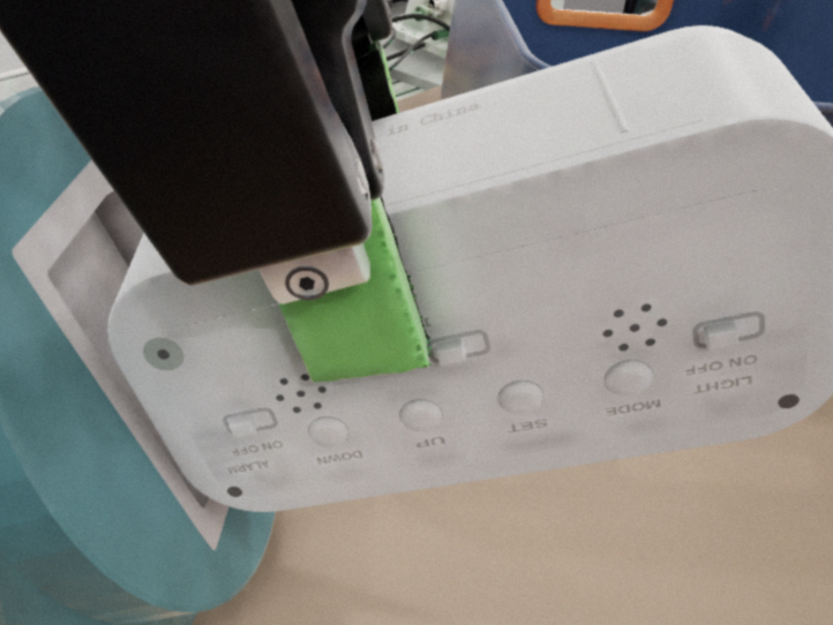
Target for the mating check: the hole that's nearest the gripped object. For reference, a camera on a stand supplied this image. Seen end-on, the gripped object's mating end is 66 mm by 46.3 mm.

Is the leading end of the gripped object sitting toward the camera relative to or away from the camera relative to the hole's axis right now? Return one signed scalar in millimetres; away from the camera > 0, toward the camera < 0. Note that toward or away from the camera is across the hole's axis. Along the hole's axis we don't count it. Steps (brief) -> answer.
Leading end at (168, 359), hole at (161, 342)
Gap along the axis ≈ 2.1 mm
Pushed straight in, it lands at (160, 362)
Its miss has a component of 6.8 px toward the camera
Scale that way ≈ 1.97 px/mm
Offset = 6.8 / 1.97 = 3.5 mm
Answer: -3.5

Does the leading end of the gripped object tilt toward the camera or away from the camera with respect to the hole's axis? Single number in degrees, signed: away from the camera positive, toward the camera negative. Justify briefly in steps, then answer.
If it were straight, the gripped object would be seen about 62° from end-on
It's seen about 65° from end-on
Its back end leans 65 - 62 = 3° away from the camera, so its leading end points toward the camera
Answer: -3

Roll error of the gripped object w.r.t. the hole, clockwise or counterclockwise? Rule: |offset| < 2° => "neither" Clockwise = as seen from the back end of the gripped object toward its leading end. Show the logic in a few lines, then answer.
Across its leading end, its midline runs from (124, 281) to (206, 428)
Matched to the hole, that would run from (127, 276) to (204, 434)
So it's rolled about 6° counterclockwise
Answer: Counterclockwise

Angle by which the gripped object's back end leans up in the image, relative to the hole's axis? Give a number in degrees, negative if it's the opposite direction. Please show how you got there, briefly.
Leading end at (168, 359)
50 mm back along its center line: (369, 314)
If it were straight, that would be at (360, 294)
The difference has a component of 21.3 px down in the image
At about 4.56 px/mm, that's 21.3 / 4.56 = 4.7 mm
Its back end leans asin(4.7 / 50) = 5° that way, so its leading end points up in the image
Answer: -5
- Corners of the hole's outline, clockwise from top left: (119, 179), (244, 392), (204, 512), (43, 271)
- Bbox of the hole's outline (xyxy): [43, 179, 244, 512]
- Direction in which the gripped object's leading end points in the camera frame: [-0.92, 0.19, 0.33]
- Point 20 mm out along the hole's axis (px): (232, 318)
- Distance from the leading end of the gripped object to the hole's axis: 5.6 mm
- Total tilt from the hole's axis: 6°
